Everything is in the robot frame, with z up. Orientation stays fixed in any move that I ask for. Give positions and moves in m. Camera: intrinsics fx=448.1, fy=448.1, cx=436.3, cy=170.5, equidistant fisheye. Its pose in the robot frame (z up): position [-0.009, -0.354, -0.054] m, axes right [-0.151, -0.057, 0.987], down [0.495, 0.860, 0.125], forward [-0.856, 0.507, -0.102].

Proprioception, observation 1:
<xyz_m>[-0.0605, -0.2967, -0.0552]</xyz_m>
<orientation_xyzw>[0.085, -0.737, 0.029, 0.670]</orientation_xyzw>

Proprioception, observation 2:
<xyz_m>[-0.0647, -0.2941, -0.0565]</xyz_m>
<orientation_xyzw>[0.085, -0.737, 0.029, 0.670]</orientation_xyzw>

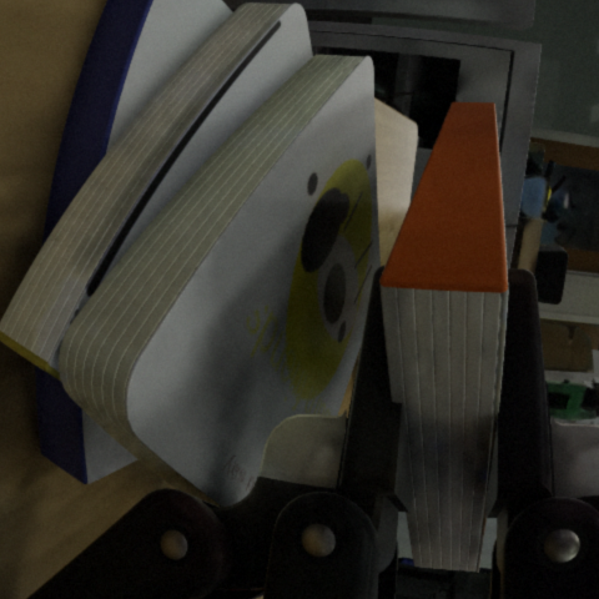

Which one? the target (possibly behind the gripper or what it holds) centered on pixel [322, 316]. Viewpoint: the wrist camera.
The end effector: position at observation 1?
[-0.0605, -0.2967, -0.0552]

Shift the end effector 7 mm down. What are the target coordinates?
[-0.0647, -0.2941, -0.0635]

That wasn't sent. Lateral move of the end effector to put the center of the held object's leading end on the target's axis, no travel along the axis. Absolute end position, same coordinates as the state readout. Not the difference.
[-0.0528, -0.3020, -0.0565]
